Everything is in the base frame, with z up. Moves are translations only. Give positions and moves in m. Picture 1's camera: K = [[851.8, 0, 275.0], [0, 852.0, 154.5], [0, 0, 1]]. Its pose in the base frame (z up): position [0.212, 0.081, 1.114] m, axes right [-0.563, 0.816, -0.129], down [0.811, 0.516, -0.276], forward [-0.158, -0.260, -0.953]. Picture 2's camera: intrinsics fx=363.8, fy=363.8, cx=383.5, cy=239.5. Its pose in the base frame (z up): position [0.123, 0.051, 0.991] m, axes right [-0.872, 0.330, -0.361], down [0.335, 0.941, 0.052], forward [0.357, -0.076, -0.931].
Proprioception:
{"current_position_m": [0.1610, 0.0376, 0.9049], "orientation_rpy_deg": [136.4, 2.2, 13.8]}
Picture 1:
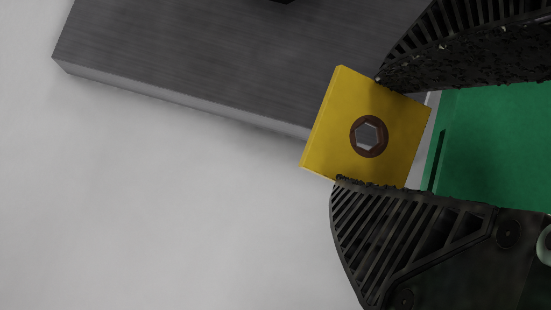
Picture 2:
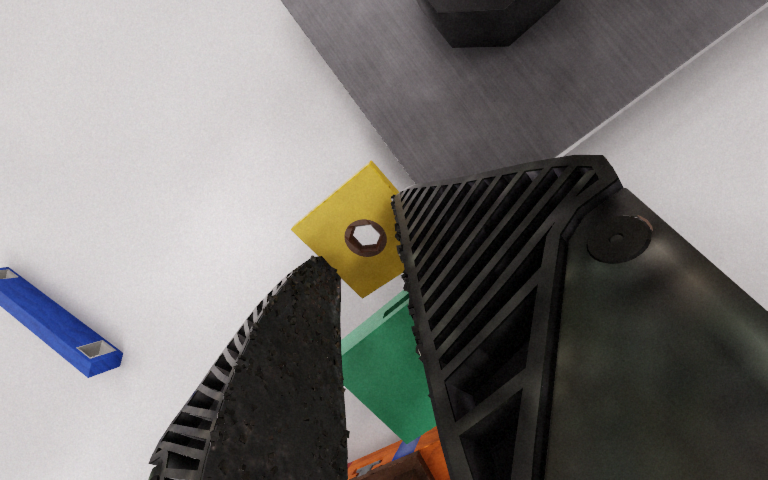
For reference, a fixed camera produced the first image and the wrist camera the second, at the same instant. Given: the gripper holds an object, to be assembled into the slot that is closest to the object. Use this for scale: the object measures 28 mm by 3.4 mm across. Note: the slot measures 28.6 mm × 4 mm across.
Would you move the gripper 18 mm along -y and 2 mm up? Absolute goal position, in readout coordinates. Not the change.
[0.1610, 0.0196, 0.9069]

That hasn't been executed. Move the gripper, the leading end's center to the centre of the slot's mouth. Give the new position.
[0.1609, 0.0441, 0.8958]
